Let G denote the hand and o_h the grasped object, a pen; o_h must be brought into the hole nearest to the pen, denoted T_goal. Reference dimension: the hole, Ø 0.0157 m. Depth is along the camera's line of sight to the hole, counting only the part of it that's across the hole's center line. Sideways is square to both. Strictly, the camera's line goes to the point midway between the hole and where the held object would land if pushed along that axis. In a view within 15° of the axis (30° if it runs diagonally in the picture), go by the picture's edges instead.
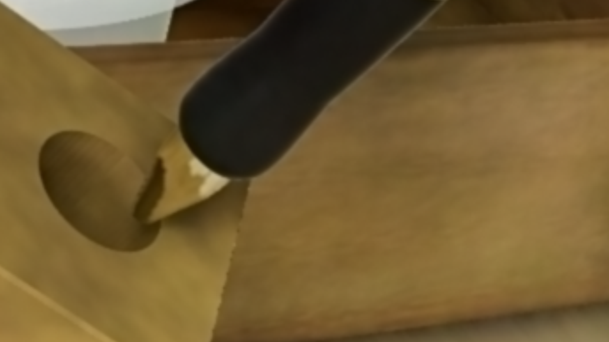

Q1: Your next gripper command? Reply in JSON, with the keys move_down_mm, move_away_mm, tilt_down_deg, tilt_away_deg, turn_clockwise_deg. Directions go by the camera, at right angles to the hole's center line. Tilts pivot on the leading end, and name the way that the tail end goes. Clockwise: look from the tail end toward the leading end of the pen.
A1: {"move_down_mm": -4.8, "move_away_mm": -0.8, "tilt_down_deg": 0, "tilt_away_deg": 0, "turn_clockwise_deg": 0}
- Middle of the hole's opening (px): [100, 190]
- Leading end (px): [140, 214]
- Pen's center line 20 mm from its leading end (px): [252, 106]
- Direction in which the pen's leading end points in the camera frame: [-0.64, 0.54, 0.55]
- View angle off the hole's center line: 52.7°
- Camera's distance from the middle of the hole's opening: 28.7 cm
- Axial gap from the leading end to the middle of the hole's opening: 0.9 mm
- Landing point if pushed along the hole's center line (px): [135, 219]
